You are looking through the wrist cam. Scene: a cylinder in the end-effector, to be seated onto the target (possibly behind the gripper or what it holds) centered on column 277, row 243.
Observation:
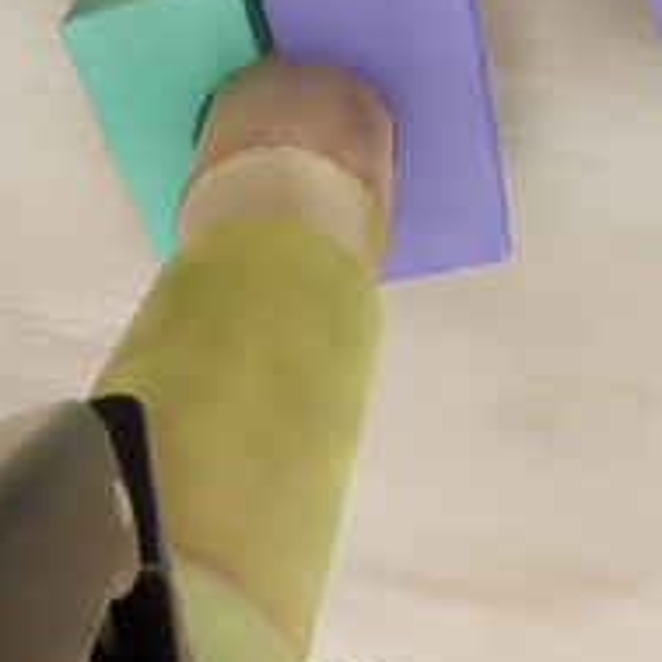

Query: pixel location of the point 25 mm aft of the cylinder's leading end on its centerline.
(232, 404)
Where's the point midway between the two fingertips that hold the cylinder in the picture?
(103, 538)
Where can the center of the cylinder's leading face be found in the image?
(268, 316)
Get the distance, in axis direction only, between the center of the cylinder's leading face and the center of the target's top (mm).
24.7
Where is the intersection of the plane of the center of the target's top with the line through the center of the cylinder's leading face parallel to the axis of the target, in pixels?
(283, 234)
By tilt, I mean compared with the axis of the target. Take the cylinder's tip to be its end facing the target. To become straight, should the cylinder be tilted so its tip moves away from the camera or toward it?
It should be tilted so its tip moves toward the camera.
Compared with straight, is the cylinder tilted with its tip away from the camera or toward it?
It's tilted with its tip away from the camera.
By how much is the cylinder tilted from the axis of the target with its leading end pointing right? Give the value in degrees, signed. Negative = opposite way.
+7
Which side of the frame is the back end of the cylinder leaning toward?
Left
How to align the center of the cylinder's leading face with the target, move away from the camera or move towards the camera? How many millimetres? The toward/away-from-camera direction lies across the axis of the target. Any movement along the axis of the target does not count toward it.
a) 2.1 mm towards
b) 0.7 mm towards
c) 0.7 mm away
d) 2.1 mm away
d
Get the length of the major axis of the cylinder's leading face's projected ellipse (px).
233
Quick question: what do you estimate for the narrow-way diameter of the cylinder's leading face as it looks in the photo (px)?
192
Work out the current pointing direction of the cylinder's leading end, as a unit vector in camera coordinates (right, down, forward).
[0.27, -0.58, 0.77]
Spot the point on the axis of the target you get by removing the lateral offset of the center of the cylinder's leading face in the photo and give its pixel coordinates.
(262, 325)
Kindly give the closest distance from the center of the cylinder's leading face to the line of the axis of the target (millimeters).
2.2
